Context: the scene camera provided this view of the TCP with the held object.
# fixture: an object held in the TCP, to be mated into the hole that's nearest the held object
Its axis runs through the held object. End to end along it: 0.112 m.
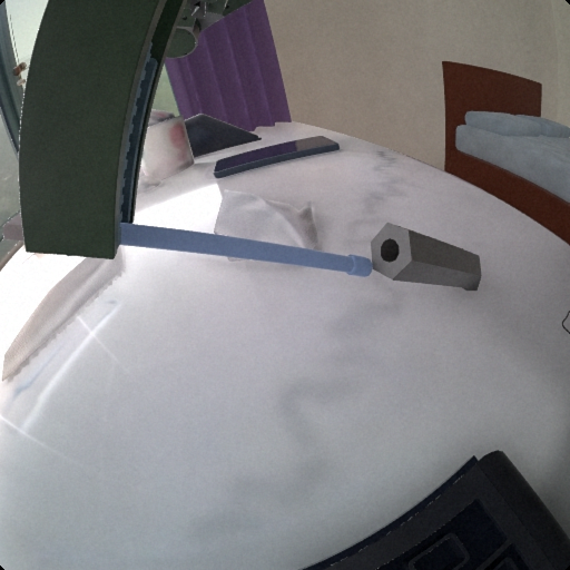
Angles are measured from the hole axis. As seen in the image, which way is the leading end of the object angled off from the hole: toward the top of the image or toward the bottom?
bottom
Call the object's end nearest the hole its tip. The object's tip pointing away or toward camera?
toward
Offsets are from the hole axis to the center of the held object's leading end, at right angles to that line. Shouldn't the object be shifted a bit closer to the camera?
Yes
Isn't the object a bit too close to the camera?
No
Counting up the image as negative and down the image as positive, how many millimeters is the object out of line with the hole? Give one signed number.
+6.9 mm
